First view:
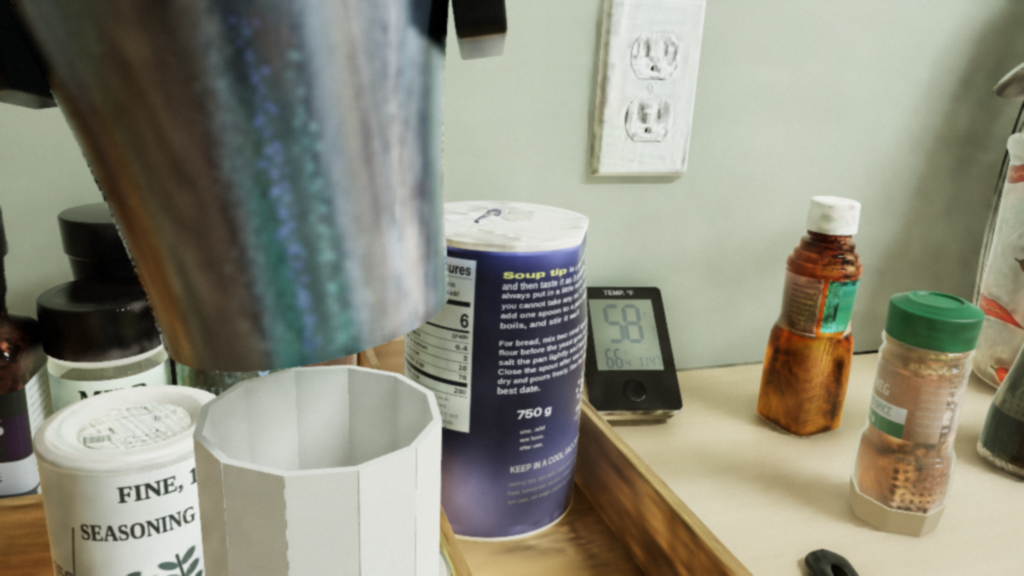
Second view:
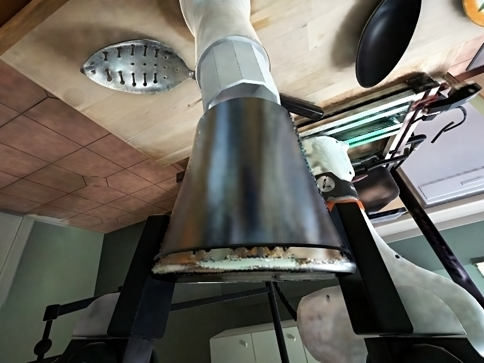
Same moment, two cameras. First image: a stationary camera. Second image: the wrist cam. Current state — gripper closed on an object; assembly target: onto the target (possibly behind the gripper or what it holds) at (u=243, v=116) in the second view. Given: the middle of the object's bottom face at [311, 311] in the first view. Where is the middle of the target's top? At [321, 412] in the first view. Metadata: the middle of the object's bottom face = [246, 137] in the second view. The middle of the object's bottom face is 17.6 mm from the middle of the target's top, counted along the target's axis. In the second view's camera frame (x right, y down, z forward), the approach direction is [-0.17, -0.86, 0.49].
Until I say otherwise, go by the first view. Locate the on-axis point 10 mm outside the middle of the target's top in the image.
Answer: [319, 359]
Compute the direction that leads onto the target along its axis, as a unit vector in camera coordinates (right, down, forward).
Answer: [-0.04, 0.95, 0.30]
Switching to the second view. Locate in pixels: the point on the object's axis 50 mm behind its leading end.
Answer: [250, 245]
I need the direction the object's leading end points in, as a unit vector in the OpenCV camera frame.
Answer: [-0.02, -0.89, 0.46]
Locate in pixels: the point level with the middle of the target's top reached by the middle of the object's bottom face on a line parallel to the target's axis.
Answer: [239, 112]
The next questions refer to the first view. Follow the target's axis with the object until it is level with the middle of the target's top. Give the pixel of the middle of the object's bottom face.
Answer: [314, 405]
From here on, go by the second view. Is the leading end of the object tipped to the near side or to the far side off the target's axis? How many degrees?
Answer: near side, 0.4°
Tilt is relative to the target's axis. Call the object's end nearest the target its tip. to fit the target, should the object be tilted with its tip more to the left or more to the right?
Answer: left
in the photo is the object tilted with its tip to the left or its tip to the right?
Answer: right
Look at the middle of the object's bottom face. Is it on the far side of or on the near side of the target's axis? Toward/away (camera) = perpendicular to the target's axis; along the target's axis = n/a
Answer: near side
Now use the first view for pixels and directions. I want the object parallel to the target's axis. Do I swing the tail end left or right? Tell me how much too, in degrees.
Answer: right, 9.0°
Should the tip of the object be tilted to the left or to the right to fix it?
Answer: The tip should be tilted to the left.
